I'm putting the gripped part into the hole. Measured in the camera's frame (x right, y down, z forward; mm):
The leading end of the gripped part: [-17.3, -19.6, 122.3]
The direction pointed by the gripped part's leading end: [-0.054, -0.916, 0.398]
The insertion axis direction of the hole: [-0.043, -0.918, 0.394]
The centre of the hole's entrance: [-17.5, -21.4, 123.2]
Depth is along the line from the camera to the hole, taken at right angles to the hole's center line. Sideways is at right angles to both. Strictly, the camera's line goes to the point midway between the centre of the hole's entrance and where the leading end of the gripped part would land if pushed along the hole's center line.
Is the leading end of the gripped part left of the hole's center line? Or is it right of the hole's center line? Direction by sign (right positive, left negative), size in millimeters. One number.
0.1
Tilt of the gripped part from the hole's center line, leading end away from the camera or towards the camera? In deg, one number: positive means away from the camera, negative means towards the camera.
0
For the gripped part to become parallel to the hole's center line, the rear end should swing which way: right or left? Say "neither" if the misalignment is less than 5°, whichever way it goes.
neither
